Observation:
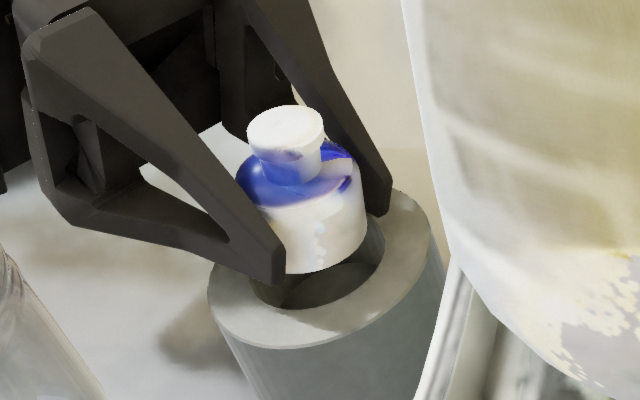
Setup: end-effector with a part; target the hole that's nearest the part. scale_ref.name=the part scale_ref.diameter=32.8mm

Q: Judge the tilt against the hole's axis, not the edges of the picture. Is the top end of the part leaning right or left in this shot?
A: Right.

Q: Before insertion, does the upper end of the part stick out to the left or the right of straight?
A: right
